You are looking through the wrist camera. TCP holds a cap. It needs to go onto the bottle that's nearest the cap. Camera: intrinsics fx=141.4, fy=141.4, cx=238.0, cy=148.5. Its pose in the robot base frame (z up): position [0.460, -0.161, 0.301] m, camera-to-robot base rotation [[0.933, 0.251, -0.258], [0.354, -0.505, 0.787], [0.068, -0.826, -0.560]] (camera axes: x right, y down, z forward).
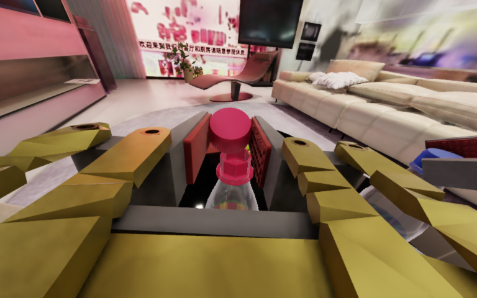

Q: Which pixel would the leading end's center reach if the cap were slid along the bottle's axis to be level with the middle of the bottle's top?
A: (229, 150)
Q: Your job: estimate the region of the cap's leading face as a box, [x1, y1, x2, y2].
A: [209, 120, 249, 153]
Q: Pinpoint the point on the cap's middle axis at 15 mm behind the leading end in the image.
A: (230, 123)
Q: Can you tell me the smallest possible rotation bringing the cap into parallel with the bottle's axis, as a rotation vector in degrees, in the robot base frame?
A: [-24, -10, 0]
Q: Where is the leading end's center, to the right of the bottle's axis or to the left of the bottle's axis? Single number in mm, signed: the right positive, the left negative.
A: -5
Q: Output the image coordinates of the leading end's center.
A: (229, 136)
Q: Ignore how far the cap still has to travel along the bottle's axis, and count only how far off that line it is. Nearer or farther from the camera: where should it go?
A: nearer
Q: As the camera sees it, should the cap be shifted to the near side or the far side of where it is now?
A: the near side
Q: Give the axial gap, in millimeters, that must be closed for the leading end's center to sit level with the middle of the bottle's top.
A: 14 mm
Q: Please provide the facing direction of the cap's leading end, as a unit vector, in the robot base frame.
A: [-0.17, 0.40, -0.90]
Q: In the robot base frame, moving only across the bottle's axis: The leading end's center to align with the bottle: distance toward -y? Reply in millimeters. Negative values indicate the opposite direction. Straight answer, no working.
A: 3
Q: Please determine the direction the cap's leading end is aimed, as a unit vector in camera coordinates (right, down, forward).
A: [-0.08, 0.50, 0.86]
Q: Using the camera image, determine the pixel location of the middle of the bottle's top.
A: (235, 154)
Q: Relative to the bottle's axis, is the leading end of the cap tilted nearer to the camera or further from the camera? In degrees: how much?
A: further, 26.0°
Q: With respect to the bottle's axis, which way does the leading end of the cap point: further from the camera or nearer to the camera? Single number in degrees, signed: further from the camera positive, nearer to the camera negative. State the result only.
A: 26.0
